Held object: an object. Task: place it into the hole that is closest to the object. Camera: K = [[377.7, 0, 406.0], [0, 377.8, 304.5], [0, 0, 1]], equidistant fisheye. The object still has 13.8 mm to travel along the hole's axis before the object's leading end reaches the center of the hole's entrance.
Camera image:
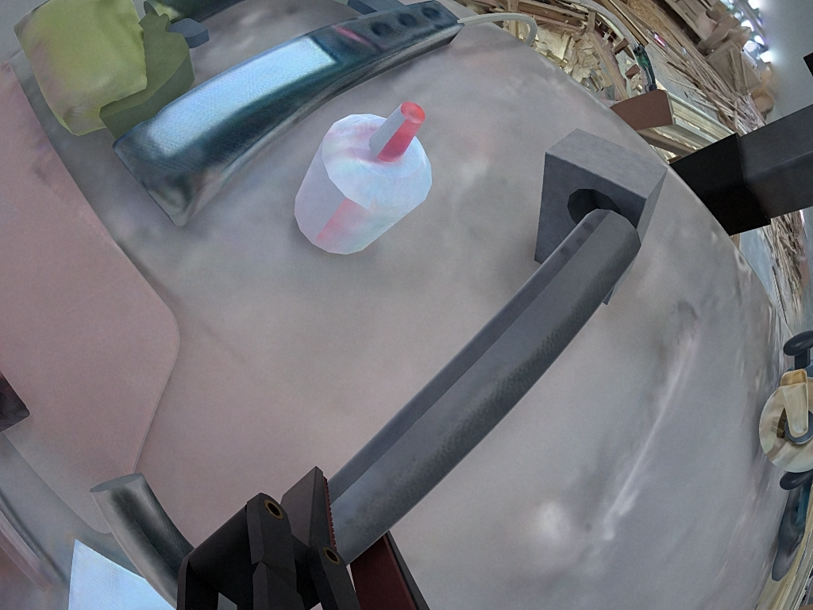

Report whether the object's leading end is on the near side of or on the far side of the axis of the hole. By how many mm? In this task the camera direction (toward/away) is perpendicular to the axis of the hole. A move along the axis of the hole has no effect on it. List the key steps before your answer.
Leading end at (612, 233), hole at (594, 214)
Gap along the axis ≈ 13.8 mm
Pushed straight in, it lands at (621, 222)
Its miss has a component of 12.2 px to the near side
Scale that way ≈ 1.19 px/mm
Offset = 12.2 / 1.19 = 10.3 mm
So: Near side, 10.3 mm

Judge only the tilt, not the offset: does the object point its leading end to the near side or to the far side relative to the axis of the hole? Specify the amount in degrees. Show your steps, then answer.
Leading end at (612, 233)
50 mm back along its center line: (568, 289)
If it were straight, that would be at (570, 285)
The difference has a component of 5.5 px to the far side
At about 1.18 px/mm, that's 5.5 / 1.18 = 4.7 mm
Its tail end leans asin(4.7 / 50) = 5° that way, so its leading end points to the near side
So: Near side, 5°

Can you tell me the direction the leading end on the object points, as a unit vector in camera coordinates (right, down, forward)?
[0.71, -0.66, 0.23]

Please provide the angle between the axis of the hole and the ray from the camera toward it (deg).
42°

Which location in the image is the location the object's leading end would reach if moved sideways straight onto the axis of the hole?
(584, 225)
